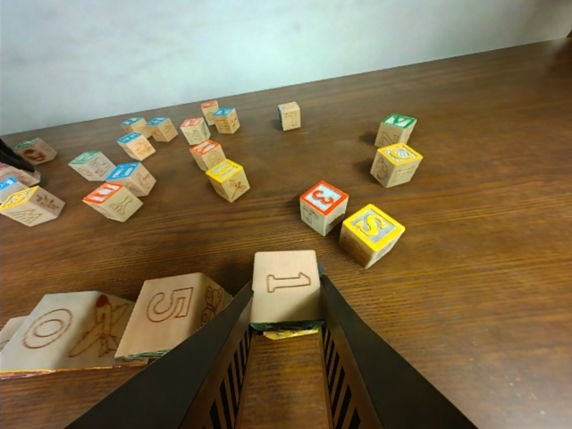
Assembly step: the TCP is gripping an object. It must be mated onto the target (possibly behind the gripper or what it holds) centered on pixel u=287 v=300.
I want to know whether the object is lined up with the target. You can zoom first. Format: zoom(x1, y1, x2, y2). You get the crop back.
zoom(240, 230, 360, 350)
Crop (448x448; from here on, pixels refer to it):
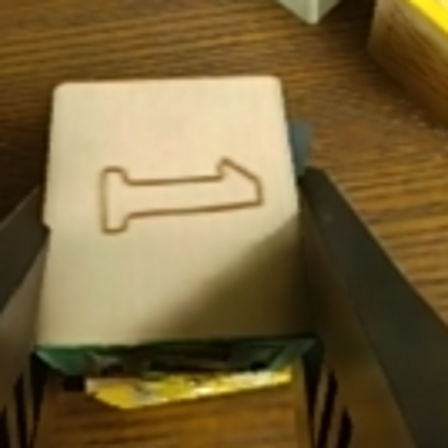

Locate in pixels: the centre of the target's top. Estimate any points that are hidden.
[176, 263]

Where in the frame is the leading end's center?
[173, 258]

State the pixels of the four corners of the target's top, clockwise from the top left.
[77, 183], [251, 153], [297, 359], [86, 395]

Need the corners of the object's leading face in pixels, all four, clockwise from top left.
[80, 164], [259, 157], [285, 372], [69, 381]

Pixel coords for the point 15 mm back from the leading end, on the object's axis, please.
[172, 230]

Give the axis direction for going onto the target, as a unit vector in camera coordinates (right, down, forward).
[0.11, 0.62, 0.77]

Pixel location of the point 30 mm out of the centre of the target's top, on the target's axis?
[150, 201]

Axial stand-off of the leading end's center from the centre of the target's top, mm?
Unclear when looking along the axis: about 1 to 13 mm. A side view would help.

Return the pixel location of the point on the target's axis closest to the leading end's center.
[174, 257]

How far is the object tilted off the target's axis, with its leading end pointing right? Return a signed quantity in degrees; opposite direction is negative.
-6

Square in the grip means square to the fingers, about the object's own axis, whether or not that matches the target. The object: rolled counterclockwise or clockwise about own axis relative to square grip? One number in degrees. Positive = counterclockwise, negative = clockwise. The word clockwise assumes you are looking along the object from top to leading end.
2

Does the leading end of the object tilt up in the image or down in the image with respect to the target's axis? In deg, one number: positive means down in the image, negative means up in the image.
0

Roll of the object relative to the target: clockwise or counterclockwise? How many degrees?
6° clockwise

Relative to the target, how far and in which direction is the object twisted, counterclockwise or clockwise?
It's twisted 6° clockwise.

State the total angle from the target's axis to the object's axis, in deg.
6
